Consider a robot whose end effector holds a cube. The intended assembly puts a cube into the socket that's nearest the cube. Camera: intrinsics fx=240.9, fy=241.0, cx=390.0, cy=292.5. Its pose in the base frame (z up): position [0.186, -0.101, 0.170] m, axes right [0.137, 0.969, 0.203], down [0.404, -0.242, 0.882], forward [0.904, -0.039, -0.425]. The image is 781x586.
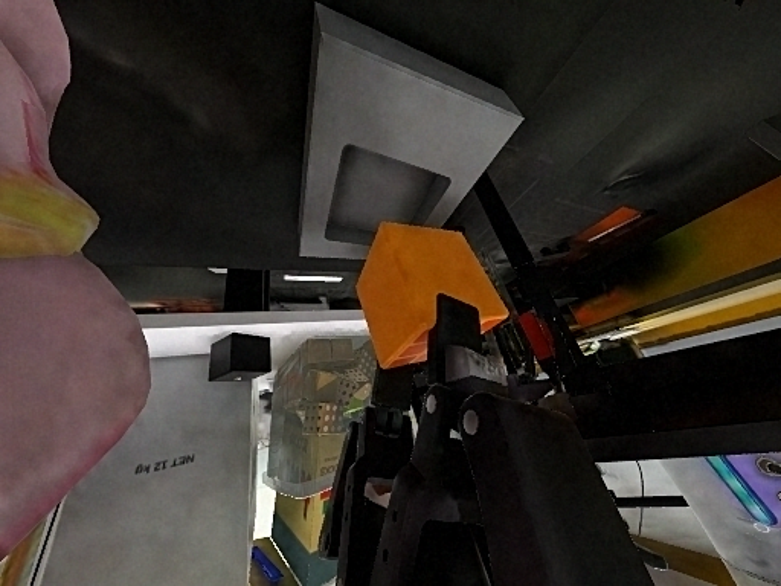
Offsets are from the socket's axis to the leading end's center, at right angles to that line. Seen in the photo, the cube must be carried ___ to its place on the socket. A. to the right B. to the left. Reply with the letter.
B
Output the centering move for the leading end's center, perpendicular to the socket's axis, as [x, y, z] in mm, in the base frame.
[-28.4, -6.1, 0.0]
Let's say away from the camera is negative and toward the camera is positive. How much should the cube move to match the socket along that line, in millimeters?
+29 mm
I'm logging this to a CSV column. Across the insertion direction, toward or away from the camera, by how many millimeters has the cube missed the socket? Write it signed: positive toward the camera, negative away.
-29
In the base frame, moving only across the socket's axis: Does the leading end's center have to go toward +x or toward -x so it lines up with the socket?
-x
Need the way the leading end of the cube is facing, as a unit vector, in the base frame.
[0.04, -0.11, -0.99]
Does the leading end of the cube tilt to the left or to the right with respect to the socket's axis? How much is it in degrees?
left, 6°
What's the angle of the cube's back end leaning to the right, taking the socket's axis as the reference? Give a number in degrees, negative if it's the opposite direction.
+6
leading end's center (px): [405, 259]
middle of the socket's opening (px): [383, 211]
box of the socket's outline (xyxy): [322, 143, 458, 249]
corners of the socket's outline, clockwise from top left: [343, 143], [458, 172], [406, 249], [322, 243]
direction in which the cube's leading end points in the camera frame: [-0.30, -0.83, 0.46]
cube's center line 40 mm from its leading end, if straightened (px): [421, 319]
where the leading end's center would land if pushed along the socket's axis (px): [399, 240]
